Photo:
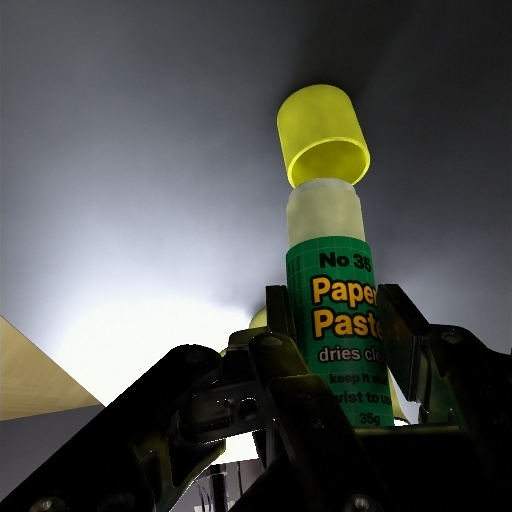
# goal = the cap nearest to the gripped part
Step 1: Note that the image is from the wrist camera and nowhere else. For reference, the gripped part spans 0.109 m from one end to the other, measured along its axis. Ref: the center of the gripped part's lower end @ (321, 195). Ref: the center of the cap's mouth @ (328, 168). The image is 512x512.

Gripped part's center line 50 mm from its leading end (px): (334, 324)
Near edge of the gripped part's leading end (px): (316, 177)
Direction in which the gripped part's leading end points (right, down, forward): [-0.03, -0.91, 0.42]
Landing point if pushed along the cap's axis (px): (319, 185)
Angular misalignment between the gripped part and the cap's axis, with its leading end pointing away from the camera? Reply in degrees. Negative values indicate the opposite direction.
-7
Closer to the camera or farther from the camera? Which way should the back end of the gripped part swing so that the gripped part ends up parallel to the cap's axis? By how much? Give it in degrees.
Closer, 7°
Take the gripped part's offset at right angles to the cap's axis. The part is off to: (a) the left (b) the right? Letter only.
a
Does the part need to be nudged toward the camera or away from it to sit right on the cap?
Toward it
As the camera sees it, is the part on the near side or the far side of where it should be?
the far side
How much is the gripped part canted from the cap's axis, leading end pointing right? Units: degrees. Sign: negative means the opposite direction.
8
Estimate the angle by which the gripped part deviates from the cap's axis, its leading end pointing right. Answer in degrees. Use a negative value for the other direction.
8
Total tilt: 10°
